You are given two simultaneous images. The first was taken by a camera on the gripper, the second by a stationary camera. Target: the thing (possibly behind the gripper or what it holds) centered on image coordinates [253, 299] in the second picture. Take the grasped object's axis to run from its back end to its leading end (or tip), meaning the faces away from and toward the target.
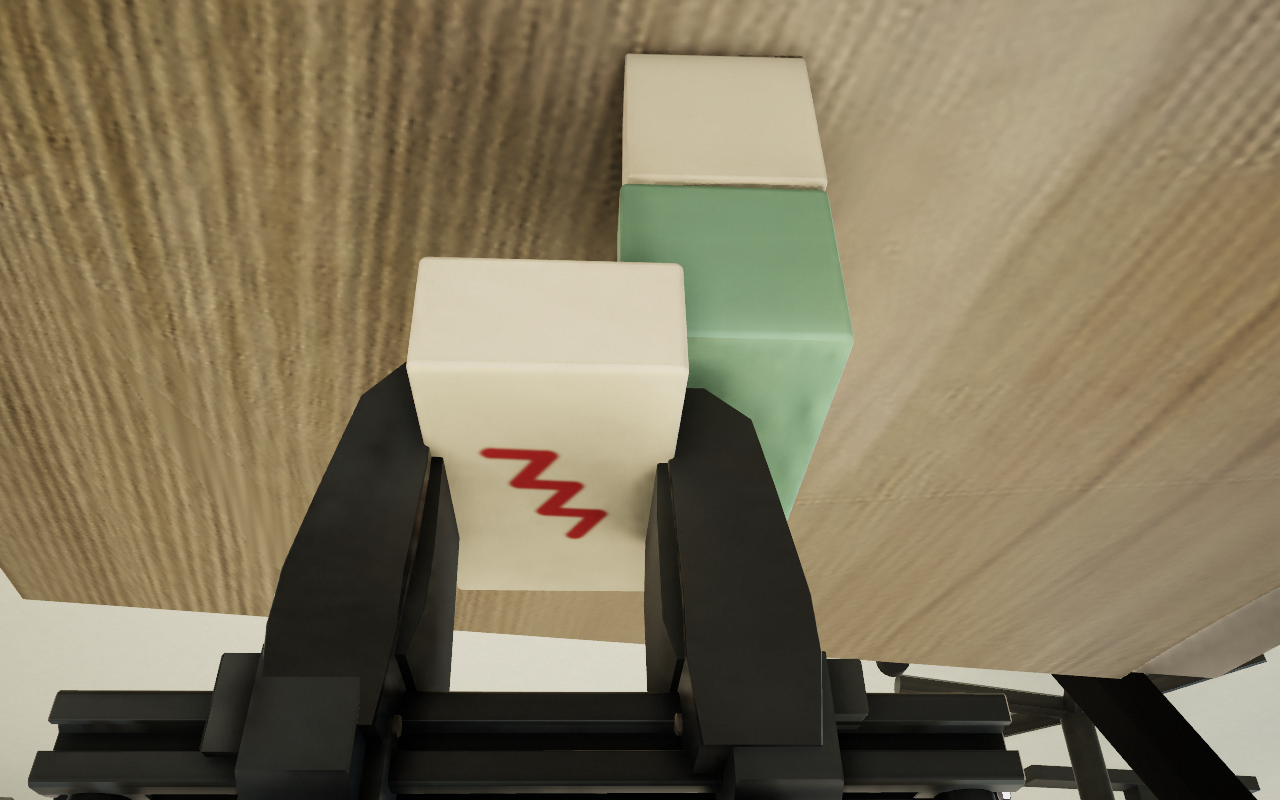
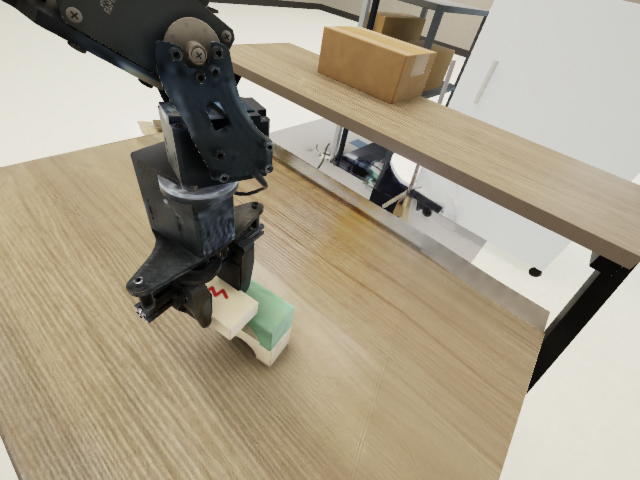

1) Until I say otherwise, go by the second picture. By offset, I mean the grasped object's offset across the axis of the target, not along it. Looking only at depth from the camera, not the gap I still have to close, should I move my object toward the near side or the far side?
Toward the far side.
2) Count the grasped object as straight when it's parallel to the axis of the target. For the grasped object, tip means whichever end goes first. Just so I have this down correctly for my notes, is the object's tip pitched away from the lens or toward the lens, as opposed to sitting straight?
Away
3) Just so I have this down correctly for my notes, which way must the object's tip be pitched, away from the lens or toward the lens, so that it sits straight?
Toward
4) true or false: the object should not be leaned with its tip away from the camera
true
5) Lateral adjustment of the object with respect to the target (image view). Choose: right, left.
Right
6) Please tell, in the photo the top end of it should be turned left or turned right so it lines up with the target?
left
